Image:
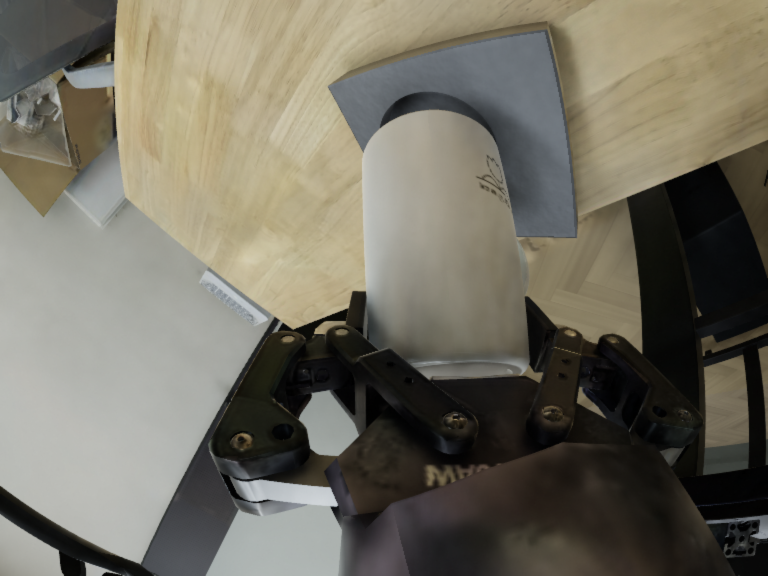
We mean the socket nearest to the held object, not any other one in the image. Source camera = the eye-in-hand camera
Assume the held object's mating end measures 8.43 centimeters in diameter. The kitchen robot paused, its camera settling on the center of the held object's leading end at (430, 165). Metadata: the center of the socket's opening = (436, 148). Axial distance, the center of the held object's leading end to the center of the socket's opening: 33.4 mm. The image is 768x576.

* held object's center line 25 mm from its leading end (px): (434, 194)
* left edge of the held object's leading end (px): (364, 149)
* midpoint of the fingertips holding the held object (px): (439, 304)
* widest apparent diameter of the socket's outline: 124 px
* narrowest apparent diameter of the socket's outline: 99 px
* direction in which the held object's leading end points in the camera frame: [0.00, -0.89, 0.45]
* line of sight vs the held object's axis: 43°
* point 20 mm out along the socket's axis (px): (427, 163)
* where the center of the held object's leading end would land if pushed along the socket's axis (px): (445, 139)
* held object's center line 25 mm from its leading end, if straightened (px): (417, 188)
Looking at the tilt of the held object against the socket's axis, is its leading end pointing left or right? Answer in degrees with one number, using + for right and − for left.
-24
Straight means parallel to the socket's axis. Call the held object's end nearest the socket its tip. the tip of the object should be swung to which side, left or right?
right
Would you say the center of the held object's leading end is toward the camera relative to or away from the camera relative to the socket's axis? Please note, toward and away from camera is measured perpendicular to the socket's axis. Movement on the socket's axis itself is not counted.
toward
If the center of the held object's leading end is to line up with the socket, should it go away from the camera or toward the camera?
away
